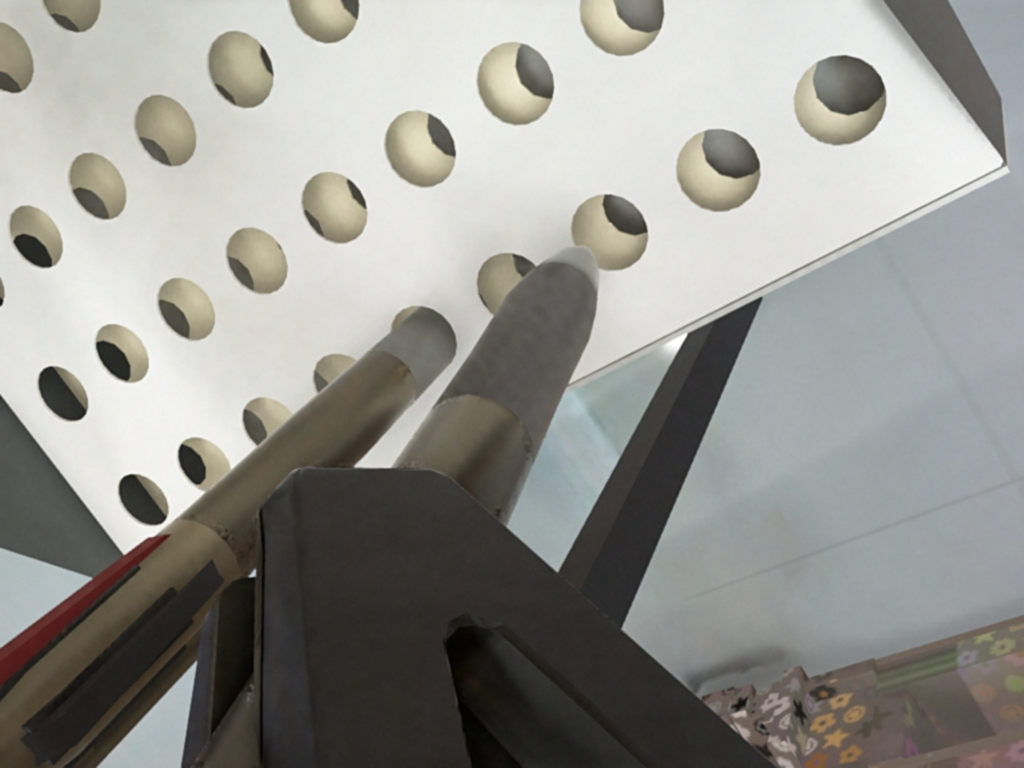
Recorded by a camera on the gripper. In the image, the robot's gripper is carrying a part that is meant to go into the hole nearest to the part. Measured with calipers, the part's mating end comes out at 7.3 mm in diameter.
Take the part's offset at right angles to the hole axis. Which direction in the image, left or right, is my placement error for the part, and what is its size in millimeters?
Right, 2.5 mm
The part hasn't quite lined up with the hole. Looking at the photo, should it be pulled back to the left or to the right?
It should be pulled back to the left.
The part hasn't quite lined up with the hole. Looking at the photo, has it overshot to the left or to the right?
It has overshot to the right.
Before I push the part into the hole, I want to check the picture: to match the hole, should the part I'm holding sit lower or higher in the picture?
lower
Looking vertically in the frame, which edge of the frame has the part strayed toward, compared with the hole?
The top edge
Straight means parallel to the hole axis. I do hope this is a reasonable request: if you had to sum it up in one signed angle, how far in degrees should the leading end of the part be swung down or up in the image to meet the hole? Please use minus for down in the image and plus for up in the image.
-1.7°
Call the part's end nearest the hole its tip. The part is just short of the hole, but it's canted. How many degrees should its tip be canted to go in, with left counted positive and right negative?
-5.1°
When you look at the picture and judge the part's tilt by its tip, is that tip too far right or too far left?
The tip is too far left.
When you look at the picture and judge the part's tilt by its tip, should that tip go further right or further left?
The tip should go further right.
